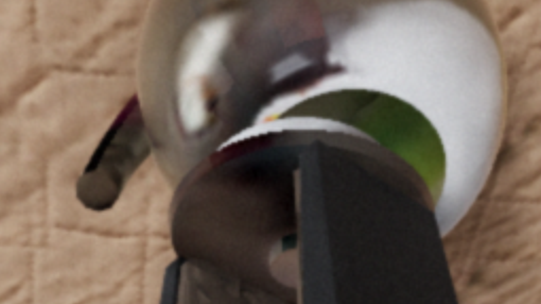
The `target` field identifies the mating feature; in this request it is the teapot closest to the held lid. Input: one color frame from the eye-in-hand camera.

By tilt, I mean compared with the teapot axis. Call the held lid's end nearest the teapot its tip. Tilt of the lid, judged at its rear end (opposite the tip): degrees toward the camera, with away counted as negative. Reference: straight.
-12°

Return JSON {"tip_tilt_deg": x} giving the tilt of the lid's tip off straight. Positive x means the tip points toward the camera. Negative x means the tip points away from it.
{"tip_tilt_deg": 12}

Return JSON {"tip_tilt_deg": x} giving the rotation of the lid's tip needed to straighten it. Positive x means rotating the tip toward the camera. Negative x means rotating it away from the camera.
{"tip_tilt_deg": -12}

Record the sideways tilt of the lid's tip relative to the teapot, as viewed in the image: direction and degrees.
Right, 7°

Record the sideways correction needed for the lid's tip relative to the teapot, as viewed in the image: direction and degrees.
Left, 7°

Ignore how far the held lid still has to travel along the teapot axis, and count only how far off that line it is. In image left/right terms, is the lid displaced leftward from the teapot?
Yes

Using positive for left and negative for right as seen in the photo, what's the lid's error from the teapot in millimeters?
+8.8 mm

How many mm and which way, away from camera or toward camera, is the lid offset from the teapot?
6.1 mm toward the camera.
